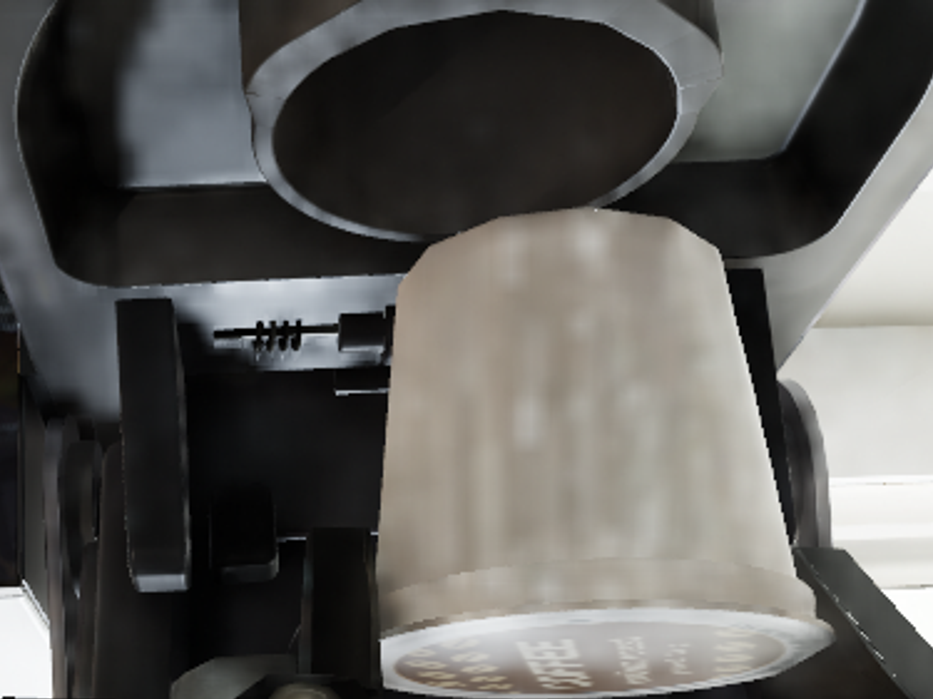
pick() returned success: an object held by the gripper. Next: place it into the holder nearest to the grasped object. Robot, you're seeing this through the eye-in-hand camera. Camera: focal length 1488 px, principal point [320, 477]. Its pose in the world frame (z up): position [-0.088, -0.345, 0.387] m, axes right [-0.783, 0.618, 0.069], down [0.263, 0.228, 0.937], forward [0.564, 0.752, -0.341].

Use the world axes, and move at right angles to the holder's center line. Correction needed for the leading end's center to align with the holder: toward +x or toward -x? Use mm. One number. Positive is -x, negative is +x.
-3
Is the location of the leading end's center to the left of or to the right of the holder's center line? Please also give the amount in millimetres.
Right, 7 mm
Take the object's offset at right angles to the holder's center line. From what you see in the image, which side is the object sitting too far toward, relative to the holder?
The right
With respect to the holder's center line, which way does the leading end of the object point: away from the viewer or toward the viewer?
Toward
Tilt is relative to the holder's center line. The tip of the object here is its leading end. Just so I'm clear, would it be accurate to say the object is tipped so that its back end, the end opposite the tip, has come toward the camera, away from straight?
No
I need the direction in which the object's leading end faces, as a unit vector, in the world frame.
[-0.07, -0.01, -1.00]
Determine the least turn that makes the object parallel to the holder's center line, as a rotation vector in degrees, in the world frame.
[0, -4, 0]
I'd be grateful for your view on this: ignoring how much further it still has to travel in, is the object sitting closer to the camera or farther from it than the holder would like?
farther
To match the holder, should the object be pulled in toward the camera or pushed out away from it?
Pulled in
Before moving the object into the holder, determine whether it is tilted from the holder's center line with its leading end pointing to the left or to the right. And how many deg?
Right, 3°
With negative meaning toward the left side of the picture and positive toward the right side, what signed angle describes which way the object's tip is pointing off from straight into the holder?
+3°
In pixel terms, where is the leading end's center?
[558, 279]
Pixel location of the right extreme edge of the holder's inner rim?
[676, 100]
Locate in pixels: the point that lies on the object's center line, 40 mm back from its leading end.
[584, 622]
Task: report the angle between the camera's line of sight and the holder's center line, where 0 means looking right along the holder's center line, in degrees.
58°
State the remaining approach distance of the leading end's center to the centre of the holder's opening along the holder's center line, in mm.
16 mm
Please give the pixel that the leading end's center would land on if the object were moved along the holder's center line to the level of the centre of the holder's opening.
[541, 155]
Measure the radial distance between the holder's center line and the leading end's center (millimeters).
10 mm
